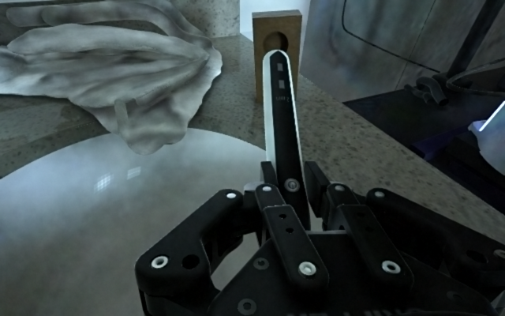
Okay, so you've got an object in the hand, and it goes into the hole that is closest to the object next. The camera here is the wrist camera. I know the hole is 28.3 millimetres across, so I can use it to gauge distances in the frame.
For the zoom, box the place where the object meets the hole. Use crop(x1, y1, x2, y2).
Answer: crop(190, 0, 360, 170)
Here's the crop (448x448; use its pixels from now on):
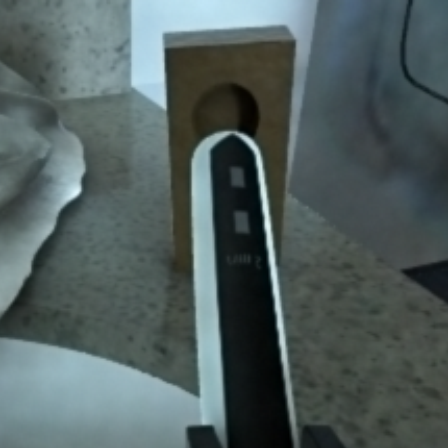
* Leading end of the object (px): [225, 158]
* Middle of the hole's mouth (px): [225, 120]
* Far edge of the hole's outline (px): [234, 154]
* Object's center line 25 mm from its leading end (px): [230, 212]
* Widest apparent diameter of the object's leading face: 67 px
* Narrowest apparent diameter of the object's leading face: 54 px
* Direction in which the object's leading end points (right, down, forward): [-0.03, -0.89, 0.46]
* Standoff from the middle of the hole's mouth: 0.0522 m
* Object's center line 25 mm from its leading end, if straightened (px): [233, 188]
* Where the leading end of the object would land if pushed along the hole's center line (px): [213, 108]
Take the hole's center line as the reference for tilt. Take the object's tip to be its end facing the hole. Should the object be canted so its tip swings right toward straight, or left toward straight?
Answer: Left
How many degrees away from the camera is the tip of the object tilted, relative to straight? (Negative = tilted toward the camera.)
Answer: -20°
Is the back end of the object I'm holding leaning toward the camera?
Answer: No.
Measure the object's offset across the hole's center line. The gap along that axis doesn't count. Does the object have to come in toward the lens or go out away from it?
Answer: out
